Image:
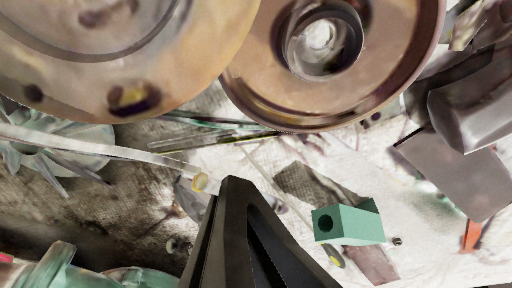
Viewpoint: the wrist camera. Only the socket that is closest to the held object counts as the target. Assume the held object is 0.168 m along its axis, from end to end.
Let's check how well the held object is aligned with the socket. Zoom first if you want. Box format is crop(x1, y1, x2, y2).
crop(250, 170, 350, 270)
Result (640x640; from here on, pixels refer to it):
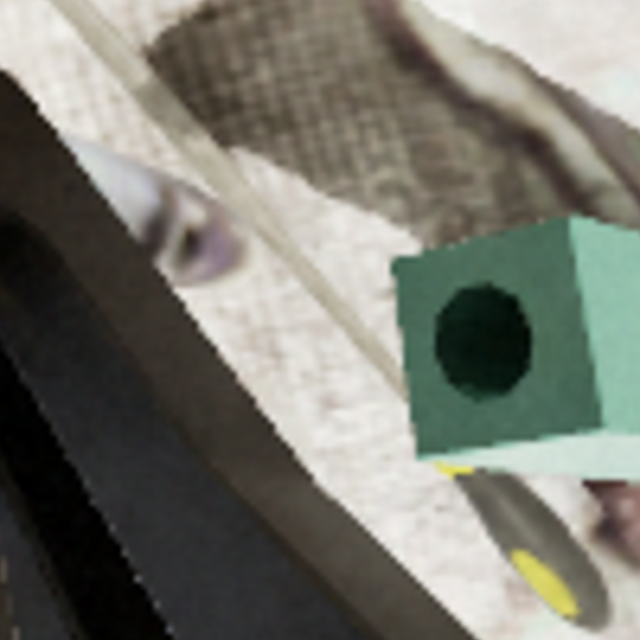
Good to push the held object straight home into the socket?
No. Tilt the held object's rear end 4° toward the bottom of the picture and 6° to the near side, pivoting on its leading end. Move the held object 3.4 mm toward the bottom of the picture. Then guide it straight in.
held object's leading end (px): [246, 257]
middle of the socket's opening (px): [482, 341]
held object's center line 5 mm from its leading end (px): [202, 243]
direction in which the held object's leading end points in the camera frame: [0.76, 0.34, 0.56]
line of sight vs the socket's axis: 33°
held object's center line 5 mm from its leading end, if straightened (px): [206, 249]
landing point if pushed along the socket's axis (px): [485, 304]
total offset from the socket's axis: 3.4 mm
